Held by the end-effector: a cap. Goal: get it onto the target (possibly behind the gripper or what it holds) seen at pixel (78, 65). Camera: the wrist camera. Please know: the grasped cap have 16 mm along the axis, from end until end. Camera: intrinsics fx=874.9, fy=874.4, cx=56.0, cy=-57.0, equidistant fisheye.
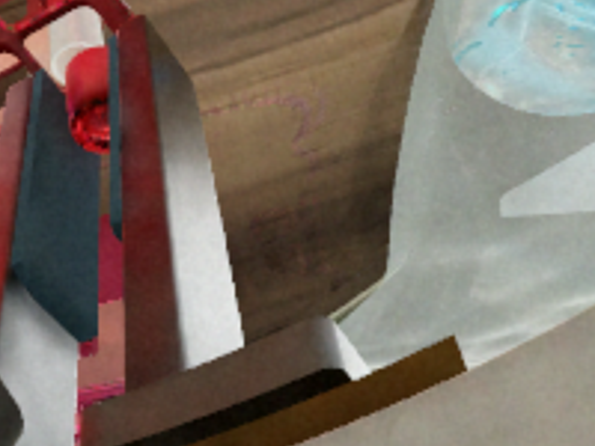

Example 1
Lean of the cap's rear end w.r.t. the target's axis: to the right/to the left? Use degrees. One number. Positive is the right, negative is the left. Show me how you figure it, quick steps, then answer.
Leading end at (101, 73)
10 mm back along its center line: (104, 106)
If it were straight, that would be at (105, 105)
The difference has a component of 0.7 px to the left
At about 5.27 px/mm, that's 0.7 / 5.27 = 0.1 mm
Its rear end leans asin(0.1 / 10) = 1° that way, so its leading end points to the right
Answer: -1
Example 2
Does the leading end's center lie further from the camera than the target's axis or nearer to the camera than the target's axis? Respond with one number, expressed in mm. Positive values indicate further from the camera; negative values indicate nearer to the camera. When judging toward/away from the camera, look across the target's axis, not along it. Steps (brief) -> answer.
Leading end at (101, 73), target at (78, 65)
Gap along the axis ≈ 2.3 mm
Pushed straight on, it lands at (100, 66)
Its miss has a component of 3.7 px further from the camera
Scale that way ≈ 3.96 px/mm
Offset = 3.7 / 3.96 = 0.9 mm
Answer: 0.9
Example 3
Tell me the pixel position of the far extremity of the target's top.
(81, 87)
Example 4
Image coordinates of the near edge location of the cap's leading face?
(98, 44)
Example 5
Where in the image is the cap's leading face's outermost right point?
(137, 69)
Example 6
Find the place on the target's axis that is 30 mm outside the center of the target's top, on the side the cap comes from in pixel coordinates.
(88, 168)
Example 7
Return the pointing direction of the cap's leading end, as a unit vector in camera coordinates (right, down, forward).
[-0.03, -0.51, 0.86]
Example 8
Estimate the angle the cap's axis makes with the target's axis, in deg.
2
